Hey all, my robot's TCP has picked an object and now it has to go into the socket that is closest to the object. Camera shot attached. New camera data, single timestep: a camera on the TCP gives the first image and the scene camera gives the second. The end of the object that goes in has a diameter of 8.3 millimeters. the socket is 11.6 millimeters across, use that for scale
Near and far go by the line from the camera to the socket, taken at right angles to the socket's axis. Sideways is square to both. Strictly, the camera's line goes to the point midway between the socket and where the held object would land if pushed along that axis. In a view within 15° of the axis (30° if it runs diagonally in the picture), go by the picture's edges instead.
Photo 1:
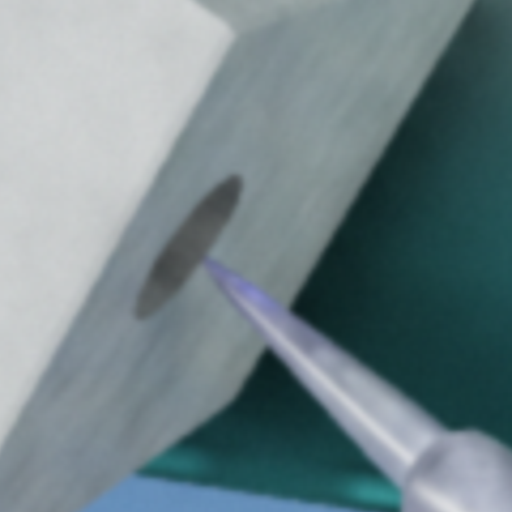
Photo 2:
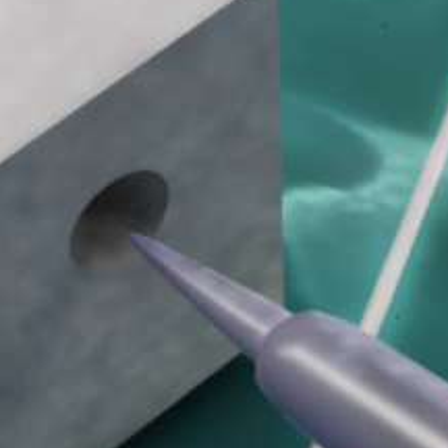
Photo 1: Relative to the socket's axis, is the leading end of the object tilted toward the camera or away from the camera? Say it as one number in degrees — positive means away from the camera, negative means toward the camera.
13.9
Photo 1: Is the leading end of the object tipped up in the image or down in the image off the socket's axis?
up
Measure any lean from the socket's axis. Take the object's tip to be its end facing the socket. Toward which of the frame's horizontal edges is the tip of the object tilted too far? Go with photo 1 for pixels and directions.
Toward the top edge
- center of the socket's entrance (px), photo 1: [189, 247]
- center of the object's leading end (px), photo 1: [204, 260]
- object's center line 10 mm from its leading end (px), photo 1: [308, 354]
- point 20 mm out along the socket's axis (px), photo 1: [434, 425]
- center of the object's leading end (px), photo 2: [127, 233]
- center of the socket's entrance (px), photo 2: [120, 223]
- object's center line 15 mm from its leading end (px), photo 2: [231, 308]
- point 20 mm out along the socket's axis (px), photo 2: [268, 364]
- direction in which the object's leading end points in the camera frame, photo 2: [-0.46, -0.46, 0.76]
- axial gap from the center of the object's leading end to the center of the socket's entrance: 1.3 mm
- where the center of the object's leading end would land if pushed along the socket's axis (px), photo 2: [119, 225]
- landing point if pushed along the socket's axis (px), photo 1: [189, 248]
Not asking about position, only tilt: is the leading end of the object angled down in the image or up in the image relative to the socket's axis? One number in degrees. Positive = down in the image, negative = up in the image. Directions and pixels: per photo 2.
5.3
